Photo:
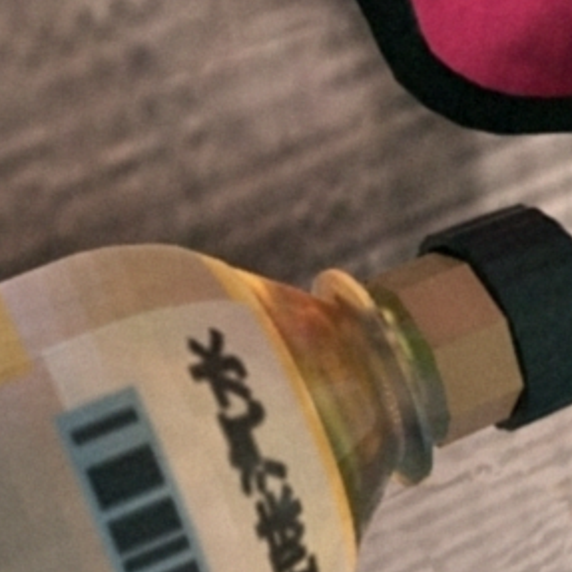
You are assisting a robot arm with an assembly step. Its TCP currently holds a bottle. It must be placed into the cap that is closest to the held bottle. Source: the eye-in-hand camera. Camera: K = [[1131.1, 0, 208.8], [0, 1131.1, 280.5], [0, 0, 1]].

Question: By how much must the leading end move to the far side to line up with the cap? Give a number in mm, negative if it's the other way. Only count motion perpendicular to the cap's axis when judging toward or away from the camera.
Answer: 2.4
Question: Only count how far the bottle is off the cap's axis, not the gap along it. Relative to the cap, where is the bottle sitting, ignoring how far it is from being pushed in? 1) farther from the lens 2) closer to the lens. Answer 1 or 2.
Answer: 2
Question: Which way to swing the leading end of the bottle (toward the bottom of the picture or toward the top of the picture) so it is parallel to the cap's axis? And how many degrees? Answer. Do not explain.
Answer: down, 1°
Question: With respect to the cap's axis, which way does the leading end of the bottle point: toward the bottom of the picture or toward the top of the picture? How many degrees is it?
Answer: up, 1°
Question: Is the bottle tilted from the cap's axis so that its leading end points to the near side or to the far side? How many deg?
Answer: far side, 1°
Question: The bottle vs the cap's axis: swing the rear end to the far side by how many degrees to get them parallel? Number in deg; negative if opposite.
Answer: 1
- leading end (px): (470, 334)
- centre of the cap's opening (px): (468, 332)
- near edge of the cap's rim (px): (504, 317)
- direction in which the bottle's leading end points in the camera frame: [0.91, -0.36, 0.21]
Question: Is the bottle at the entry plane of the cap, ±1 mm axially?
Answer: yes
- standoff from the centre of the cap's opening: 0.8 mm
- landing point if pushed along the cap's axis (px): (475, 332)
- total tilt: 2°
